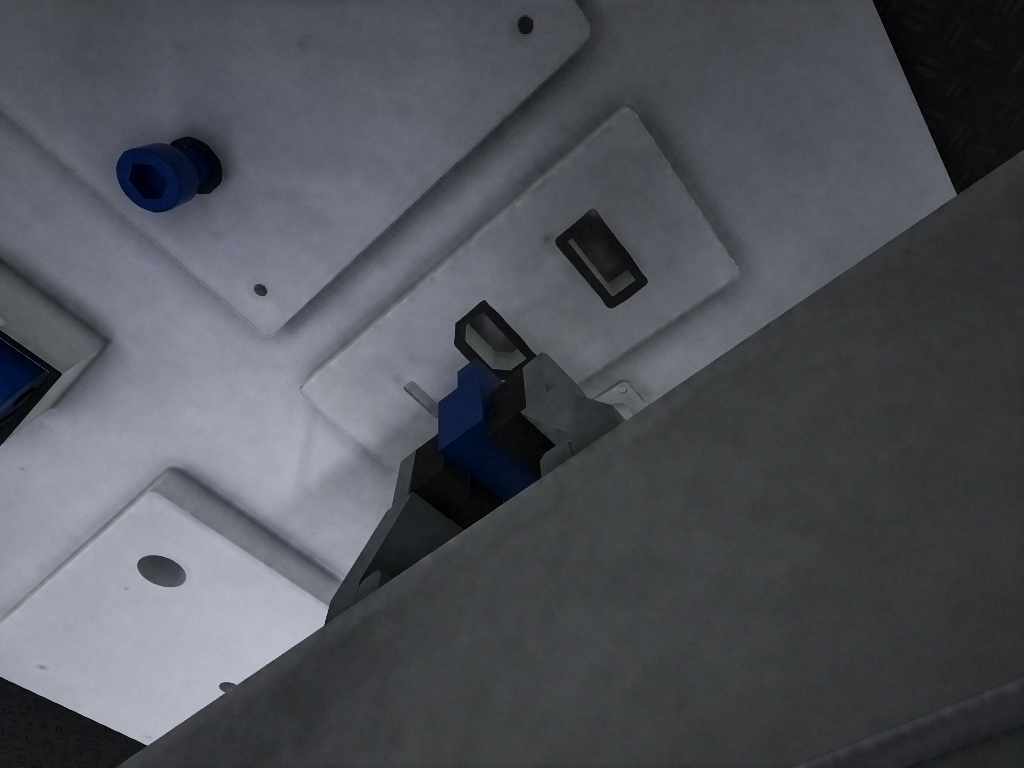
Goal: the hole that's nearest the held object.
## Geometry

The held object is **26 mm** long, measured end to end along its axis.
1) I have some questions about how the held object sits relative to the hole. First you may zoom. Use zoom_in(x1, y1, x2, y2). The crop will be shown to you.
zoom_in(370, 270, 580, 480)
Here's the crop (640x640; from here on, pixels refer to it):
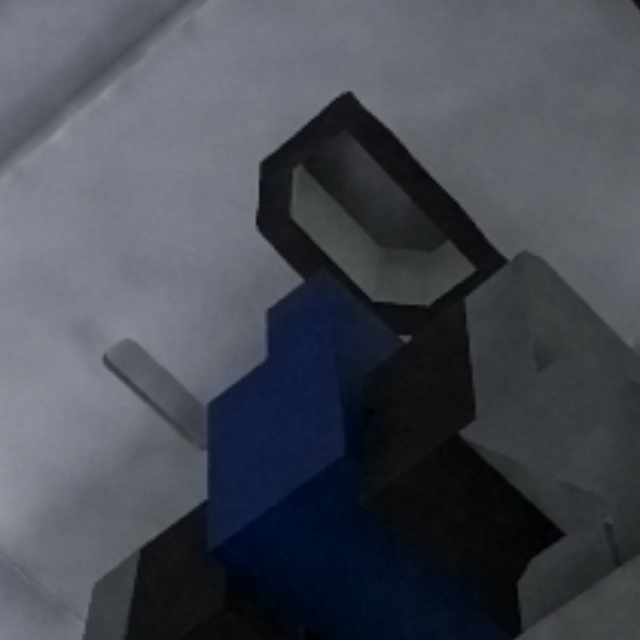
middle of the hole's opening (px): [372, 234]
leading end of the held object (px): [355, 360]
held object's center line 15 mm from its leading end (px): [370, 483]
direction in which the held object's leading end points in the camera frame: [-0.11, -0.58, 0.81]
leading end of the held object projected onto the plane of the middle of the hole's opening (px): [374, 231]
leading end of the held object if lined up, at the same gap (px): [354, 363]
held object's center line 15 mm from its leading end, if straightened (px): [340, 470]
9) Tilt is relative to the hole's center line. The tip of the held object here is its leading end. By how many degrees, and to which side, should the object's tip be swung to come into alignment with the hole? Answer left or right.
9 degrees, right
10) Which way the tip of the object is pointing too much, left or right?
It points too much to the left.
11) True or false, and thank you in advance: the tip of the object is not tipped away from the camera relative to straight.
True
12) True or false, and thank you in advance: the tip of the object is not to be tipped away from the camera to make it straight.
False
